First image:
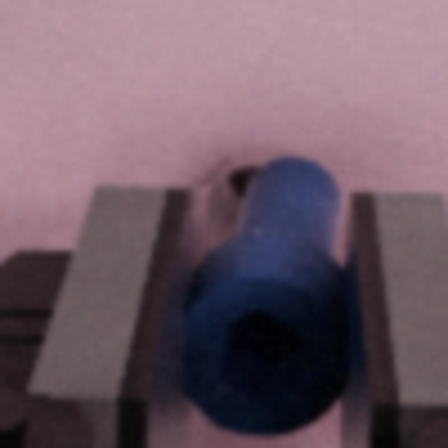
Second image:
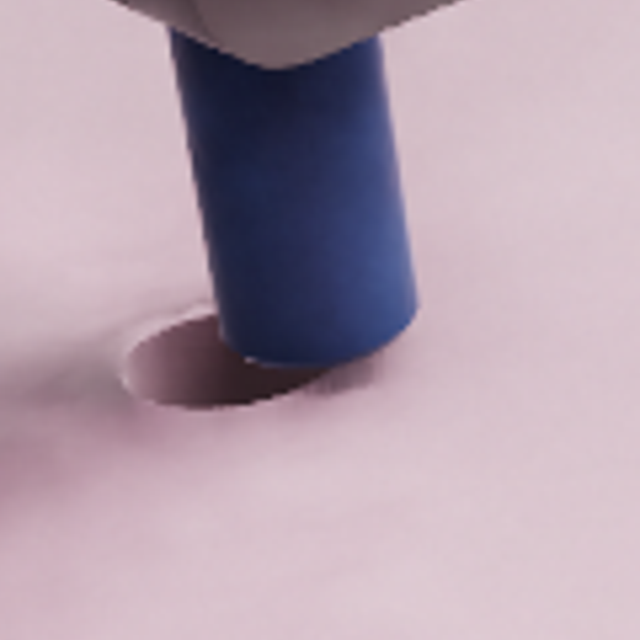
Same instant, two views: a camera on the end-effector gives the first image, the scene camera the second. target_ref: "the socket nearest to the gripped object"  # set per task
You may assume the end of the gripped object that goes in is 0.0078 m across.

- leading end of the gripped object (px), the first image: (293, 199)
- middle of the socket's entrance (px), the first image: (256, 217)
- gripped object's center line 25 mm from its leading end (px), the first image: (263, 347)
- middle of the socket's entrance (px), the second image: (230, 355)
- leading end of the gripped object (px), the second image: (321, 326)
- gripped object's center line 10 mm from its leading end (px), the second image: (283, 87)
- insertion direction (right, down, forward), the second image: [0.13, 0.87, 0.48]
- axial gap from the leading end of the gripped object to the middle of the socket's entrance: 1 mm
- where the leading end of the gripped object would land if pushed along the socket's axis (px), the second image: (325, 355)
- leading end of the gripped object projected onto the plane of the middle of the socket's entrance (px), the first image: (295, 194)
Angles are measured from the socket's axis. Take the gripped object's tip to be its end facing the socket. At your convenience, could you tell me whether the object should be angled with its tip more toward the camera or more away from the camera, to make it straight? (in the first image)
Away
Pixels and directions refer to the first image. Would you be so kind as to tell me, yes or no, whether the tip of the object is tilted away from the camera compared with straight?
No
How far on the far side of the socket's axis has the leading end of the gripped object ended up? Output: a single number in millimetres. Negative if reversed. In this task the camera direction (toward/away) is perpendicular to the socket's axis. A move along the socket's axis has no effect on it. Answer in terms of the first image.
-3
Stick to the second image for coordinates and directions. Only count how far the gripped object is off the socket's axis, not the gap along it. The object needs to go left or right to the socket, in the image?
Left
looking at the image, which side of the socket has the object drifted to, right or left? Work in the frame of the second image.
right
